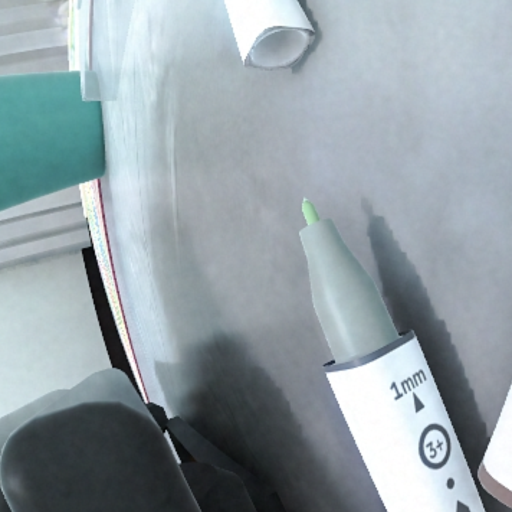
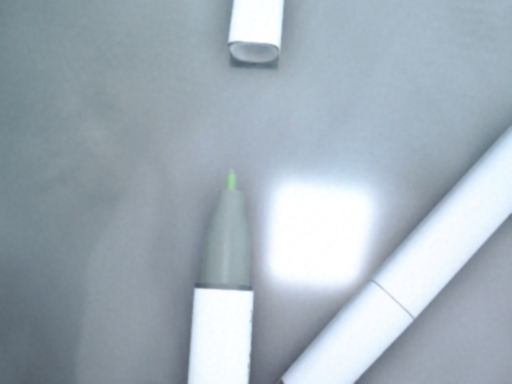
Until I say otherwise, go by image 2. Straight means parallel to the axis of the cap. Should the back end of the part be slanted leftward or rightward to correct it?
It should be slanted leftward.

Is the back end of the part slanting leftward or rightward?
It slants rightward.

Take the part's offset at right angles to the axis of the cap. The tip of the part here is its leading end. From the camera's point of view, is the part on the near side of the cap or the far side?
The near side.

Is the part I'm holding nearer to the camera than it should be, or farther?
It's nearer than it should be.

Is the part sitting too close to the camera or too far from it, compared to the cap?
Too close

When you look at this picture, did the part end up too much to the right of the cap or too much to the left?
left

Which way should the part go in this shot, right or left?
It should go right.
